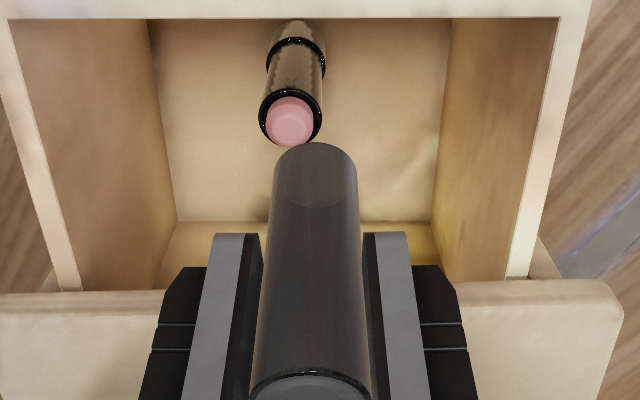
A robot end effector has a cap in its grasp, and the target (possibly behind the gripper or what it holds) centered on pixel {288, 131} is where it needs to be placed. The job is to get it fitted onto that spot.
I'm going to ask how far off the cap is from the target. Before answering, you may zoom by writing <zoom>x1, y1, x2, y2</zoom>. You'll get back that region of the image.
<zoom>170, 50, 420, 300</zoom>
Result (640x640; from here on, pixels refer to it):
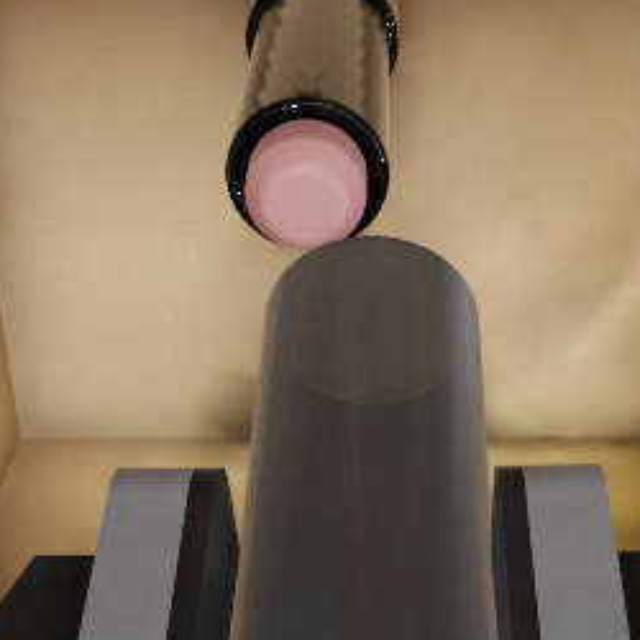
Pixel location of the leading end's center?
(371, 325)
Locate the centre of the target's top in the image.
(304, 207)
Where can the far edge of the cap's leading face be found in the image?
(366, 407)
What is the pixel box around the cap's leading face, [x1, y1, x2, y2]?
[264, 235, 478, 406]
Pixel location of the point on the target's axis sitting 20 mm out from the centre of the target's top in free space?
(294, 311)
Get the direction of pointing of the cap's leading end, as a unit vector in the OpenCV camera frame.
[0.01, -0.63, 0.78]
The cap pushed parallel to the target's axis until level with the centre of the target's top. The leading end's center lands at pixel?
(371, 253)
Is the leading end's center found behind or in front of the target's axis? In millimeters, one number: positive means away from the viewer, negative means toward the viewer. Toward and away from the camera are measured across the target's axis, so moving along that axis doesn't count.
4.5
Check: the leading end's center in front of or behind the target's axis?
behind
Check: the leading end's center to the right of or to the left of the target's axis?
right
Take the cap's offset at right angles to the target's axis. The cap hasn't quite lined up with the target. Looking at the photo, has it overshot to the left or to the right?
It has overshot to the right.
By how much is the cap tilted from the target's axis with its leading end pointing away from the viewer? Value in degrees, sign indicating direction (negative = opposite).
-7
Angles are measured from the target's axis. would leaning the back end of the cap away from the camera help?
no
